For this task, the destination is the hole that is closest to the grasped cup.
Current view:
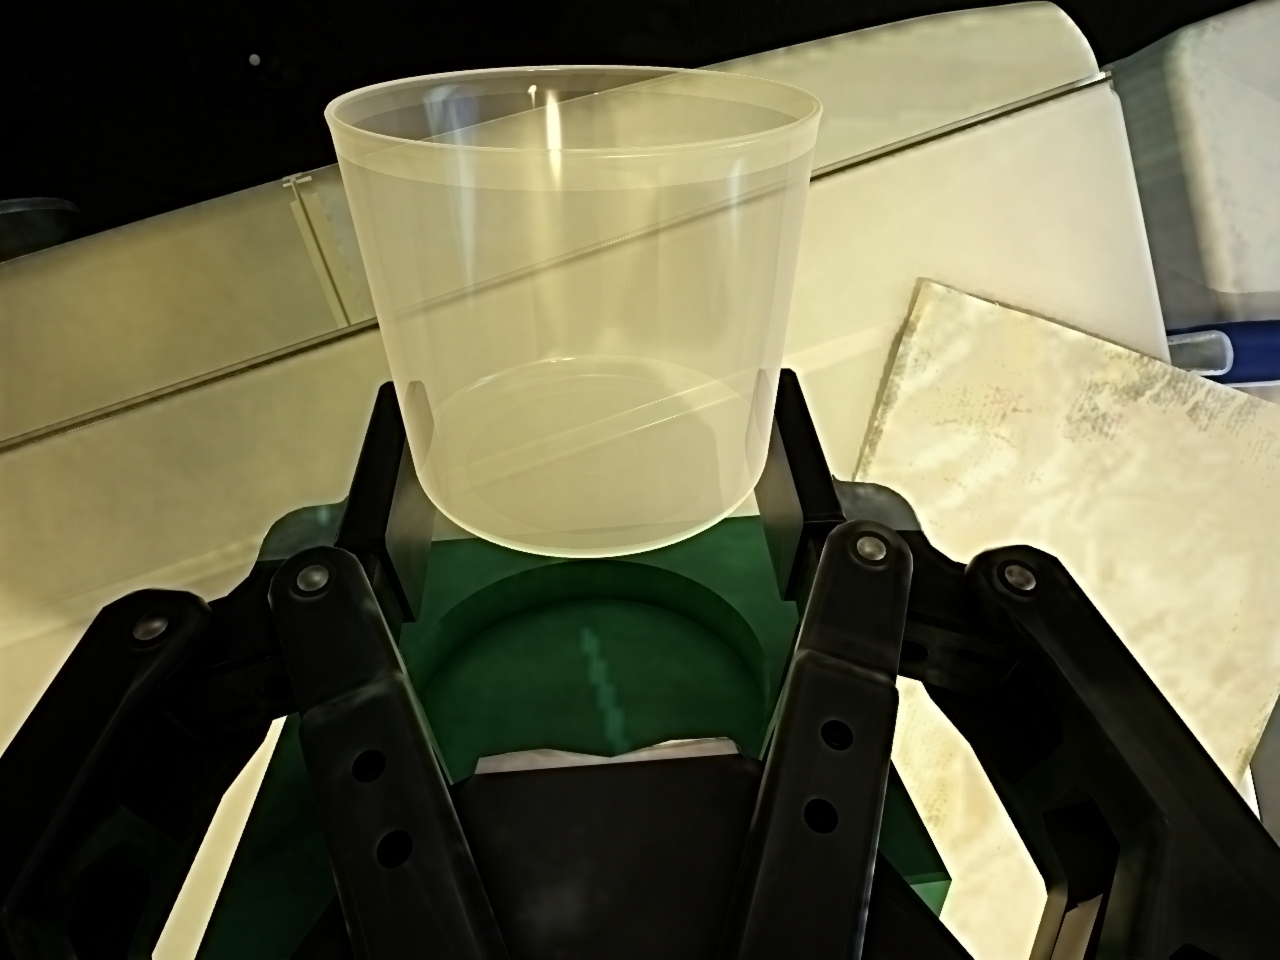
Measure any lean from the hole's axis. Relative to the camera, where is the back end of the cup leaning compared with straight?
Toward the camera
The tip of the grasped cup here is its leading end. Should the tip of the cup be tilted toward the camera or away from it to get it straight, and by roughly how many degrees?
Toward the camera, 6°
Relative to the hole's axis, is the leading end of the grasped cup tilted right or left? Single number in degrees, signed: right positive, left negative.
0
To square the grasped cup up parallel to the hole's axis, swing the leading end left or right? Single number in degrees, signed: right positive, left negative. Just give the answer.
0
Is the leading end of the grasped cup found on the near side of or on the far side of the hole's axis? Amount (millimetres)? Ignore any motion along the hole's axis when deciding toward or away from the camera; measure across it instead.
16.6 mm to the far side
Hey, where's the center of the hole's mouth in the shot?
(586, 667)
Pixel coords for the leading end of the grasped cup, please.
(593, 452)
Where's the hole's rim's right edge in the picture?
(764, 653)
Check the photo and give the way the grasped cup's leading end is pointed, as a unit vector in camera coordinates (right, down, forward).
[0.00, 0.81, 0.59]
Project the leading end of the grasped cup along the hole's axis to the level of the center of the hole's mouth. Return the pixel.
(601, 608)
